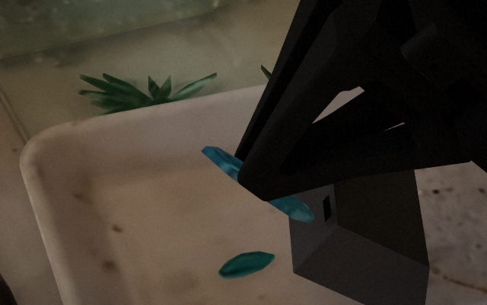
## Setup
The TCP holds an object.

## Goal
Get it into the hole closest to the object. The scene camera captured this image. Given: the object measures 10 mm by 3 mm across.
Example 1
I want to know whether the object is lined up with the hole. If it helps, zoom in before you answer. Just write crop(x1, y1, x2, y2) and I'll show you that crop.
crop(260, 170, 380, 290)
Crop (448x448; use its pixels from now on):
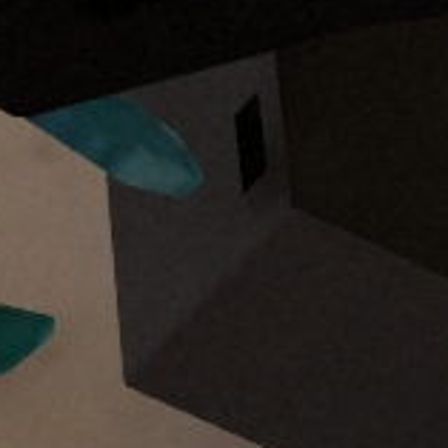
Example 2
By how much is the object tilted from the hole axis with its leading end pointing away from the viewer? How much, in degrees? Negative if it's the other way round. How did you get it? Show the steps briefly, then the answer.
Leading end at (193,183)
10 mm back along its center line: (116,132)
If it were straight, that would be at (105,142)
The difference has a component of 4.0 px toward the viewer
At about 4.7 px/mm, that's 4.0 / 4.7 = 0.9 mm
Its tail end leans asin(0.9 / 10) = 5° that way, so its leading end points away from the viewer
=> 5
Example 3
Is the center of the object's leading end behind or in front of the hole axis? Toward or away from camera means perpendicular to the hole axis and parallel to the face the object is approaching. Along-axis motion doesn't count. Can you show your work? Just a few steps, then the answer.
Leading end at (193,183), hole at (250,142)
Gap along the axis ≈ 6.3 mm
Pushed straight in, it lands at (248,208)
Its miss has a component of 25.6 px toward the viewer
Scale that way ≈ 4.83 px/mm
Offset = 25.6 / 4.83 = 5.3 mm
=> in front
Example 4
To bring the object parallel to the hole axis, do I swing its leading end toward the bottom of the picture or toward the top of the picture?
up
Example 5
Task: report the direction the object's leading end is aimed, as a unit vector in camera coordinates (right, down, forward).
[0.73, 0.49, 0.47]
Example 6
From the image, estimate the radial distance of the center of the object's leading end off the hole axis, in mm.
7.8
